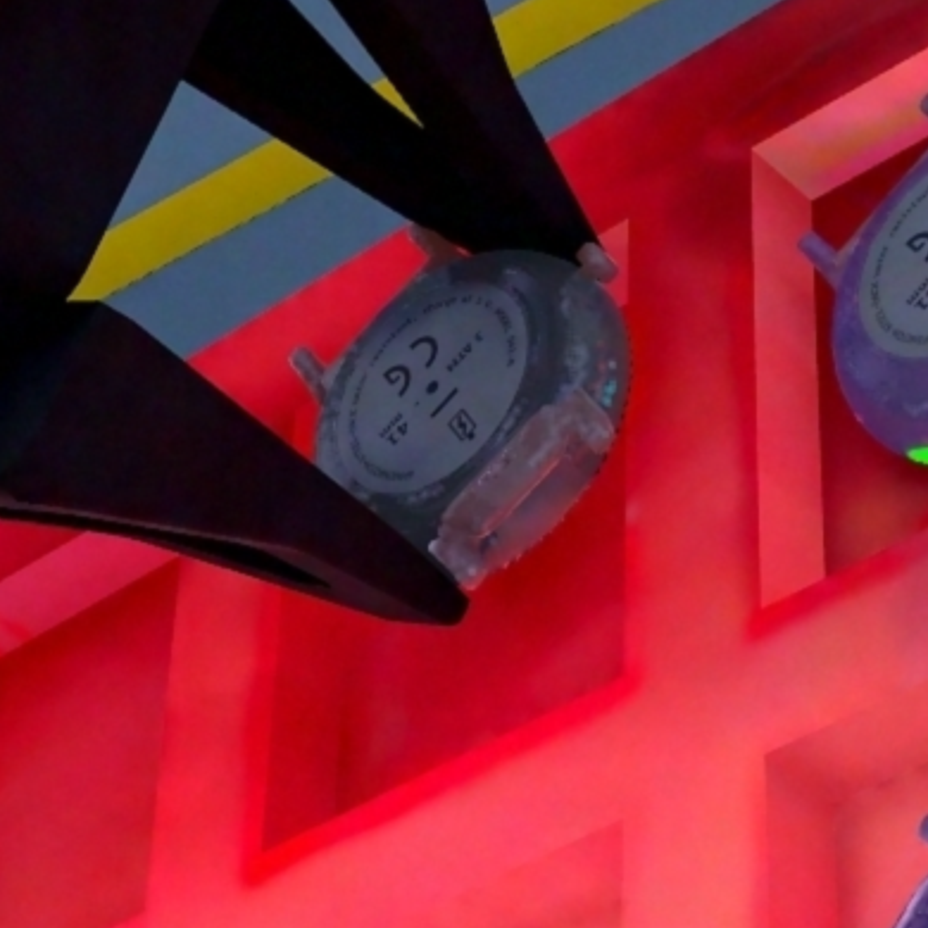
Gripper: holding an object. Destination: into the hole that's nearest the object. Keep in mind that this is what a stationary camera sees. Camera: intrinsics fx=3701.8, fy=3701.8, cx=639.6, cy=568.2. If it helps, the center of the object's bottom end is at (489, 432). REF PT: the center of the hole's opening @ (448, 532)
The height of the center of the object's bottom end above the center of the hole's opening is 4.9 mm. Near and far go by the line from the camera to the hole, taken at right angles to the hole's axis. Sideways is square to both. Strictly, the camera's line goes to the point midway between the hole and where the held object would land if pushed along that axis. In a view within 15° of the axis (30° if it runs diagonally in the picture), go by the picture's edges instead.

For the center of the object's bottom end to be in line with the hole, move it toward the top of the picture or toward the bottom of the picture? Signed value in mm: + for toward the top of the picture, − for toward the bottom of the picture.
-12.3
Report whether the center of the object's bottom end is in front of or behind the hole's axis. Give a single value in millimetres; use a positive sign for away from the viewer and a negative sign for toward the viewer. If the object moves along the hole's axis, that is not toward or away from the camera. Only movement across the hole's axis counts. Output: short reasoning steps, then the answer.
Leading end at (489, 432), hole at (448, 532)
Gap along the axis ≈ 4.9 mm
Pushed straight in, it lands at (518, 453)
Its miss has a component of 9.4 px toward the viewer
Scale that way ≈ 4.82 px/mm
Offset = 9.4 / 4.82 = 2.0 mm
=> -2.0
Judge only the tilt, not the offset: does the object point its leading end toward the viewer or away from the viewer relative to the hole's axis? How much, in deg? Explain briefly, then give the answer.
If it were straight, the object would be seen about 56° from end-on
It's seen about 50° from end-on
Its rear end leans 56 - 50 = 6° toward the viewer, so its leading end points away from the viewer
=> Away, 6 degrees
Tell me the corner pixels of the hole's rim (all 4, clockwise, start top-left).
(295, 410), (632, 216), (627, 677), (257, 860)
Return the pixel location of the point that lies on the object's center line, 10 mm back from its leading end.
(436, 391)
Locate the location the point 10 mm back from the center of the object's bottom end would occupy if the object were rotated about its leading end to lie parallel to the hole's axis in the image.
(431, 388)
